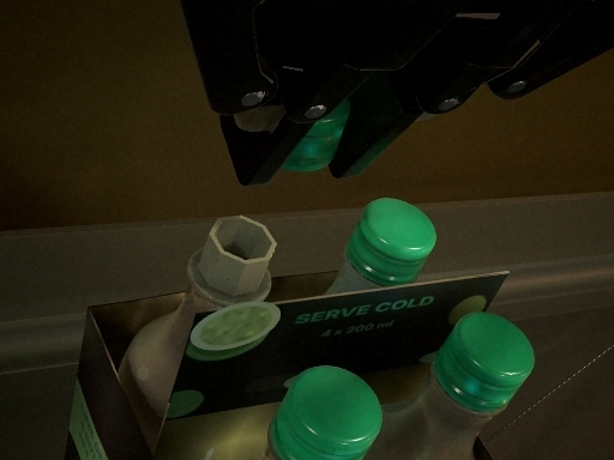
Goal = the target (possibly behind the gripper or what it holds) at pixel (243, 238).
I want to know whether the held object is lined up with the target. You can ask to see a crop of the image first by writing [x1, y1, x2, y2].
[120, 20, 390, 290]
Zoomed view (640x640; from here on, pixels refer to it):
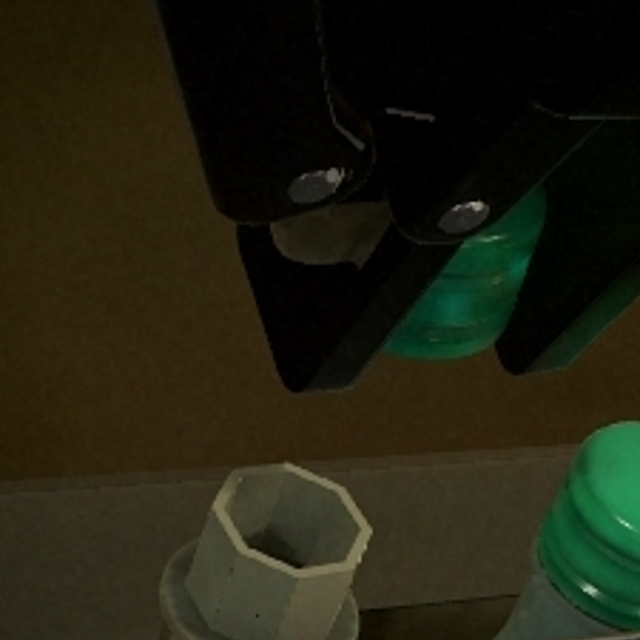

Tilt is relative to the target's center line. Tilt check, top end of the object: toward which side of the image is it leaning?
Left

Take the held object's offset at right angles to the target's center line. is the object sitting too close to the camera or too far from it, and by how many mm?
too far from the camera, 3.4 mm

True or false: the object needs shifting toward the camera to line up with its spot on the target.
True

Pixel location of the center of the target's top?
(293, 518)

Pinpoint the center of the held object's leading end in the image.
(401, 288)

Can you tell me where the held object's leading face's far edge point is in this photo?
(423, 229)

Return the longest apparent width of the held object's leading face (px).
222 px

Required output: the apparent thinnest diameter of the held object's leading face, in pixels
131 px

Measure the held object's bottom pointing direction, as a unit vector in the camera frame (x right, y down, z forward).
[-0.28, 0.70, 0.65]

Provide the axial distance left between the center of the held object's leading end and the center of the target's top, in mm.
35.4 mm

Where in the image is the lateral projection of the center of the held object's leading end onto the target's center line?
(376, 297)

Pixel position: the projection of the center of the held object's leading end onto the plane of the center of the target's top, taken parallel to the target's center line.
(317, 508)
